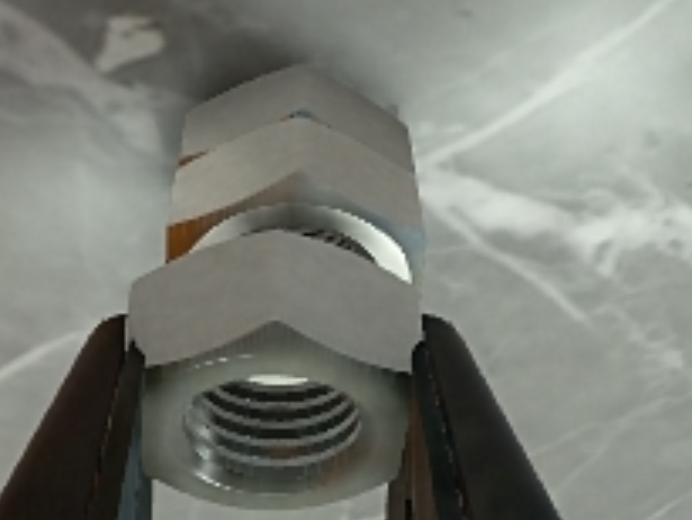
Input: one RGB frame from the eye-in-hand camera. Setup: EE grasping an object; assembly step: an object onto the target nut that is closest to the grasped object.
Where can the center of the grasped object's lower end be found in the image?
[273, 326]
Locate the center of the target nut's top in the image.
[293, 301]
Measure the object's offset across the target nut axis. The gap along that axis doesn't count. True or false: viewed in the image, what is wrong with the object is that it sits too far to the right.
False
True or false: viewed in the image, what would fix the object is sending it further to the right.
True
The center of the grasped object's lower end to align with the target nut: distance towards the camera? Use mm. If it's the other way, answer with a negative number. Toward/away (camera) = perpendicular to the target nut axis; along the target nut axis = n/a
-2.5
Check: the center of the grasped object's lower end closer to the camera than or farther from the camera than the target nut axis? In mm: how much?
Closer, 2.5 mm
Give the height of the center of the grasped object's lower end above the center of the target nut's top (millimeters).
6.6 mm
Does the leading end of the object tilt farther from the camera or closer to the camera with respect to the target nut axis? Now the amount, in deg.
Closer, 11 degrees
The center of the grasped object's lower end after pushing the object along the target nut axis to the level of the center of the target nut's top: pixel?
[274, 280]
